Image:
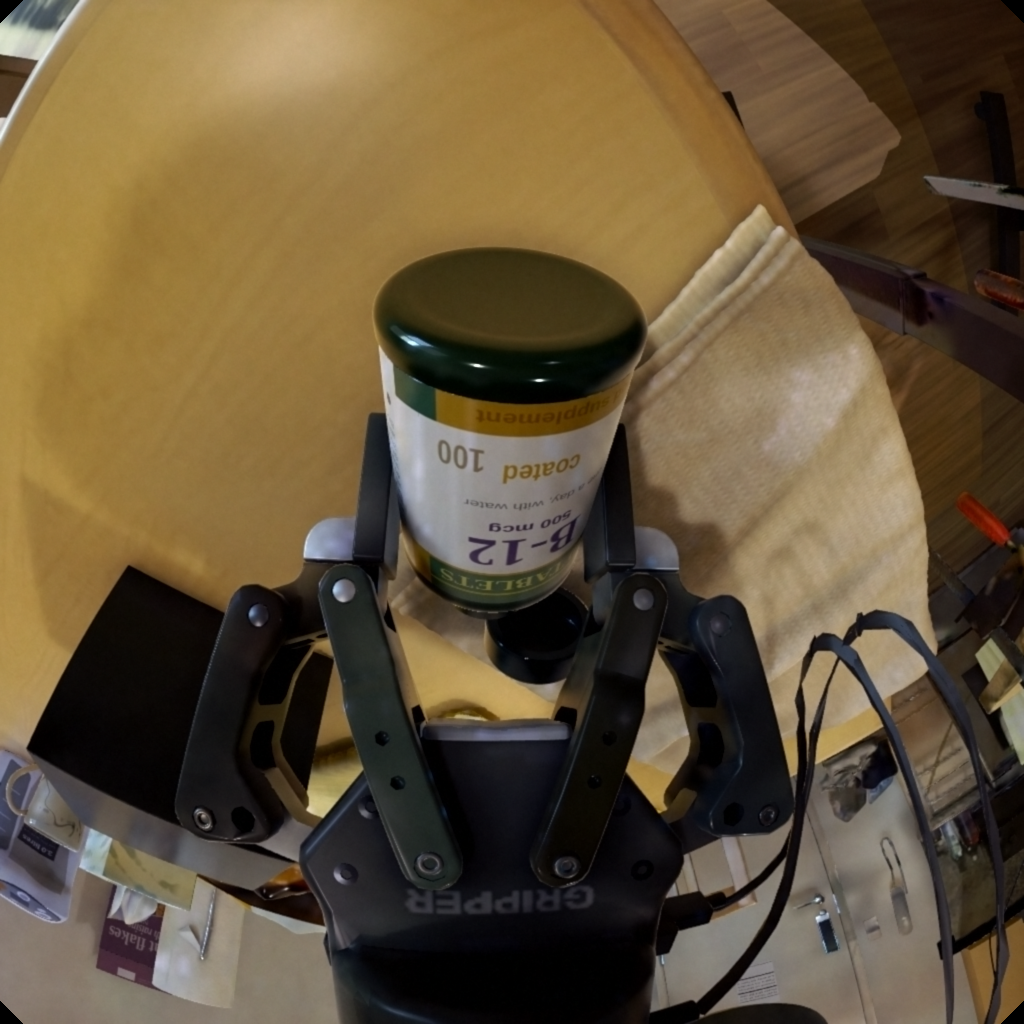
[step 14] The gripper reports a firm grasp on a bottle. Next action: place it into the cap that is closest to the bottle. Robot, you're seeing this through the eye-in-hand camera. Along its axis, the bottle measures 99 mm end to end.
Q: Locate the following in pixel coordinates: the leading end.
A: [487, 577]

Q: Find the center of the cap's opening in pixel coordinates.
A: [540, 618]

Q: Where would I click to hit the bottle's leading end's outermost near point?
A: [480, 619]

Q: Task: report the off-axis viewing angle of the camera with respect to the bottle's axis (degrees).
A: 31°

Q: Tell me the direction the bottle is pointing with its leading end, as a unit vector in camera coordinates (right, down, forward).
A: [-0.08, 0.63, 0.77]

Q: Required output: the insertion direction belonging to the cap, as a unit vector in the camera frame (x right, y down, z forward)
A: [-0.07, 0.81, 0.59]

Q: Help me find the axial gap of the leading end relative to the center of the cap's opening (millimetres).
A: 21 mm

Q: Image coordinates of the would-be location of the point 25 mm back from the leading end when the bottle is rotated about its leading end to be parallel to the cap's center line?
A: [490, 517]

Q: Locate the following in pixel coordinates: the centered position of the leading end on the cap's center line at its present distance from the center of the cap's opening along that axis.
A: [547, 576]

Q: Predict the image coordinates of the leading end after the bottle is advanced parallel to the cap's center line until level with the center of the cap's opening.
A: [484, 619]

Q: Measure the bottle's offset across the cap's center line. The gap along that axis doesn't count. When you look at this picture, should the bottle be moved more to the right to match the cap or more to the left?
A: right

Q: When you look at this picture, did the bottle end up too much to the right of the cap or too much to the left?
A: left

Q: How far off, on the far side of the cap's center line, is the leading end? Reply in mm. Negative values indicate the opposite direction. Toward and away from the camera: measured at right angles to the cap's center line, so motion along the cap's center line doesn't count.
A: -4

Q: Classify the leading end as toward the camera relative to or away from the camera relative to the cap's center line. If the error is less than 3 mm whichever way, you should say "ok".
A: Toward

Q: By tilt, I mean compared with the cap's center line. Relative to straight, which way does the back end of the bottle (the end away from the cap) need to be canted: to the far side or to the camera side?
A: Far side

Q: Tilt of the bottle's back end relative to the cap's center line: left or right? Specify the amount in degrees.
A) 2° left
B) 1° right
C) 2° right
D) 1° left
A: C

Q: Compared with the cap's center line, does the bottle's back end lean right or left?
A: Right
